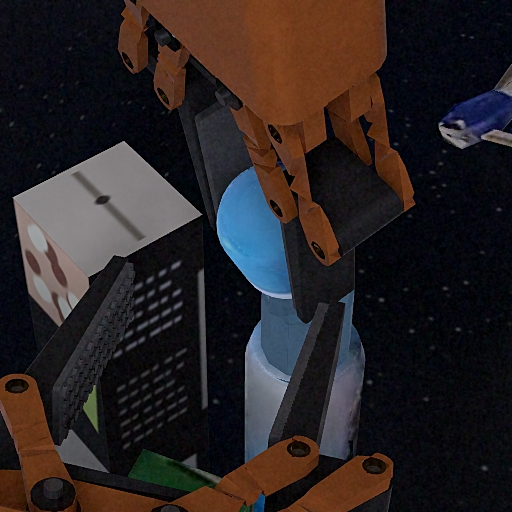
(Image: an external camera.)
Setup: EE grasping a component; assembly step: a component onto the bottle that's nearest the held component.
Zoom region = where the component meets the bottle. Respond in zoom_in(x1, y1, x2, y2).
zoom_in(150, 100, 450, 400)
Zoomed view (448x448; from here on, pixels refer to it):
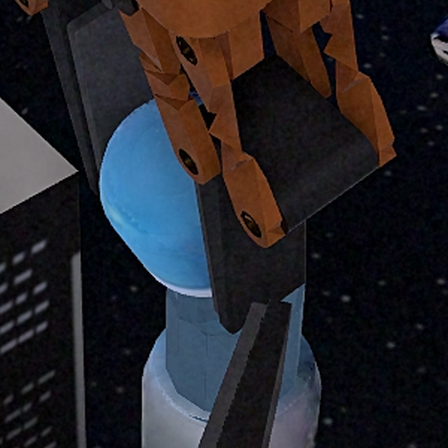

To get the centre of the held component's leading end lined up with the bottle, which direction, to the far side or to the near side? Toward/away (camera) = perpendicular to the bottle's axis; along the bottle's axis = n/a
Far side

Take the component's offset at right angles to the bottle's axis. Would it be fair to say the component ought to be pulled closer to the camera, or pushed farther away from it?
pushed

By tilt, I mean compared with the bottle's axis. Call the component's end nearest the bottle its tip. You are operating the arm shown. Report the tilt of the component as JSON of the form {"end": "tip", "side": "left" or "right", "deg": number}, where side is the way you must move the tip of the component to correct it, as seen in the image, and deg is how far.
{"end": "tip", "side": "left", "deg": 17}

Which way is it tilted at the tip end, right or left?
right

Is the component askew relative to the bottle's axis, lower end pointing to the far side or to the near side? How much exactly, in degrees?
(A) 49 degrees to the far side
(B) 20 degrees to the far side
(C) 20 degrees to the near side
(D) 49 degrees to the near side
B

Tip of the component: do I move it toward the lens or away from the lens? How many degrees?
Toward the lens, 20°

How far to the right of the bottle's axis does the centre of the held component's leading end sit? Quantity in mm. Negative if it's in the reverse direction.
-6

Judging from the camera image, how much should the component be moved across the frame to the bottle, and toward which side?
6 mm toward the right
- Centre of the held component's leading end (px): [215, 217]
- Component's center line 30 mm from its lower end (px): [175, 161]
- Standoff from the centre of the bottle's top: 31 mm
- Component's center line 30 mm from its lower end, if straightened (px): [218, 121]
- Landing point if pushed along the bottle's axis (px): [211, 306]
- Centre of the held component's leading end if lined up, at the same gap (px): [240, 196]
